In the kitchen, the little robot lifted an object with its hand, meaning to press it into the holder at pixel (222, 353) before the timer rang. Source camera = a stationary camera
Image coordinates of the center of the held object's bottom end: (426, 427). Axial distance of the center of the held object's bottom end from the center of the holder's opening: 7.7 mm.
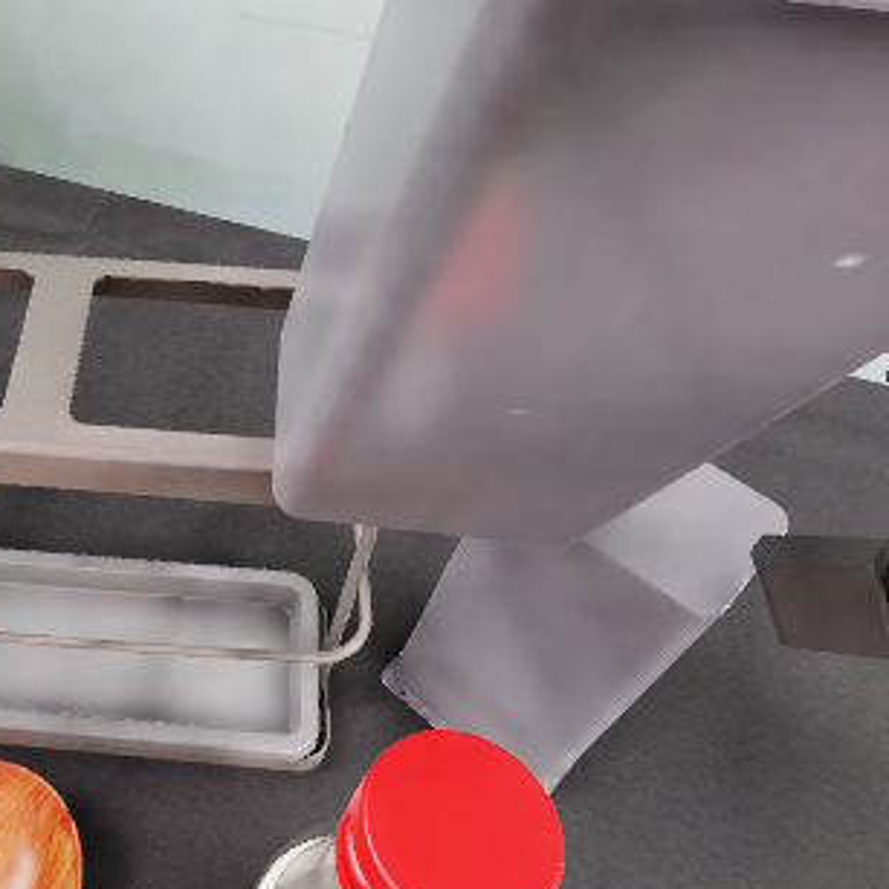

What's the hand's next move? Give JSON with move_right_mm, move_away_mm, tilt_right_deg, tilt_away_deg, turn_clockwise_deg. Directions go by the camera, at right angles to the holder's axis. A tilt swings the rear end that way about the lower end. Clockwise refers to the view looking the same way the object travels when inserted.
{"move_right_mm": -43.1, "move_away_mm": 16.5, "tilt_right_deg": -6, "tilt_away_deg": 15, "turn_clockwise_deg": 0}
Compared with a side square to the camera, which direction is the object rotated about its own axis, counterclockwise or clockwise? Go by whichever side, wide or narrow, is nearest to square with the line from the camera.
counterclockwise
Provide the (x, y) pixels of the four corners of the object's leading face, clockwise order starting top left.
(280, 314), (570, 345), (587, 551), (269, 518)
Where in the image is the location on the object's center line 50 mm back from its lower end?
(537, 283)
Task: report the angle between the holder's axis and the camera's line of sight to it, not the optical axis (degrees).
45°
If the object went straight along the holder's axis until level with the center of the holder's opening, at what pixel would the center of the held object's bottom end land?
(417, 452)
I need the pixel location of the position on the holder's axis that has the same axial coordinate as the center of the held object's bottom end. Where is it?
(225, 328)
